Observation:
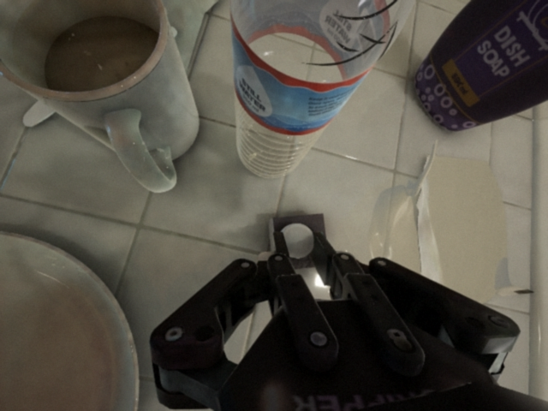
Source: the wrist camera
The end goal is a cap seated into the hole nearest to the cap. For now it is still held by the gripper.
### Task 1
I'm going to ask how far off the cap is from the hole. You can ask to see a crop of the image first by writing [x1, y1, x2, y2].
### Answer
[240, 180, 340, 280]
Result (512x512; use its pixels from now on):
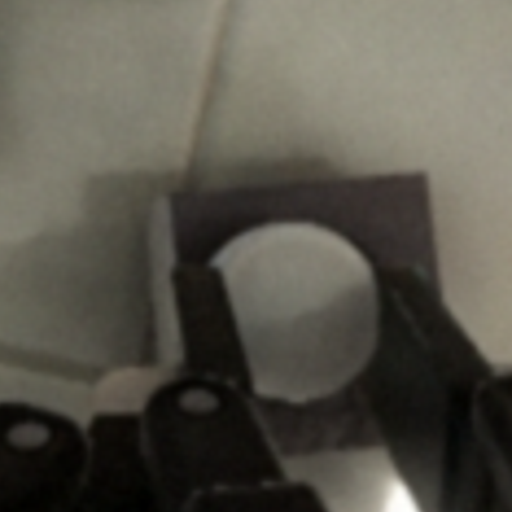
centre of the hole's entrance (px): [308, 309]
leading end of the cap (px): [280, 310]
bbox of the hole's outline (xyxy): [222, 222, 391, 398]
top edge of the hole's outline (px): [306, 222]
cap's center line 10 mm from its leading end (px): [294, 310]
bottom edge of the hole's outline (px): [309, 398]
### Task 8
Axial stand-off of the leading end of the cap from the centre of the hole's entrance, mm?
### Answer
Unclear when looking along the axis: about 0 to 9 mm. A side view would help.
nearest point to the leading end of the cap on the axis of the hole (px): [312, 309]
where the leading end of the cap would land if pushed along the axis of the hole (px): [276, 310]
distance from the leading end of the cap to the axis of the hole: 5.0 mm
